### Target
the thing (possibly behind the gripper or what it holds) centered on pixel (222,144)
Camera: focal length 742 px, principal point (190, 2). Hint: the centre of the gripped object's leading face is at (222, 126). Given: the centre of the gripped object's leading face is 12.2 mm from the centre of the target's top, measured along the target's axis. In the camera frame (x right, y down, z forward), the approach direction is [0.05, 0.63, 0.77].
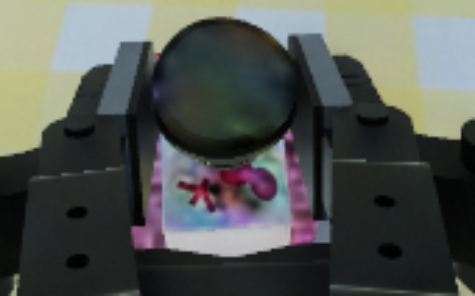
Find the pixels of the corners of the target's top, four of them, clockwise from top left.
(160, 76), (275, 69), (294, 224), (161, 231)
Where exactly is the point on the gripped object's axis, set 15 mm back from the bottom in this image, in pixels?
(221, 103)
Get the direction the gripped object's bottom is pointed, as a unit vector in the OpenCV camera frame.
[0.05, 0.48, 0.88]
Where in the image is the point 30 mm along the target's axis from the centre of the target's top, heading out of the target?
(219, 76)
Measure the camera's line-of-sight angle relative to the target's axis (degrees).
28
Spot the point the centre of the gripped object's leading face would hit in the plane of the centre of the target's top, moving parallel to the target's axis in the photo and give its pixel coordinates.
(223, 151)
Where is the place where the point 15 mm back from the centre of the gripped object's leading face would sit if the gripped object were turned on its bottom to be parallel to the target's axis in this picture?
(221, 91)
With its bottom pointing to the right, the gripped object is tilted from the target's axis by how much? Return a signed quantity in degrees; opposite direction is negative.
0
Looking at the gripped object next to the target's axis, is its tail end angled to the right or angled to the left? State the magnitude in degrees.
0°
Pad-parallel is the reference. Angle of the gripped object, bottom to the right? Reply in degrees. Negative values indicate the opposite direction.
0
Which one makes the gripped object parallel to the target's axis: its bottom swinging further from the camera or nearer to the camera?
nearer
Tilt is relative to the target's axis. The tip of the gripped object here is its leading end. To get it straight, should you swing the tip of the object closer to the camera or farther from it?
closer
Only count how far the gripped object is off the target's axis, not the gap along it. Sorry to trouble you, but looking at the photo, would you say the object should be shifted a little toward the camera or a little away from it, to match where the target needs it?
away
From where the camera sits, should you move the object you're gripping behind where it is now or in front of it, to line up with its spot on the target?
Behind
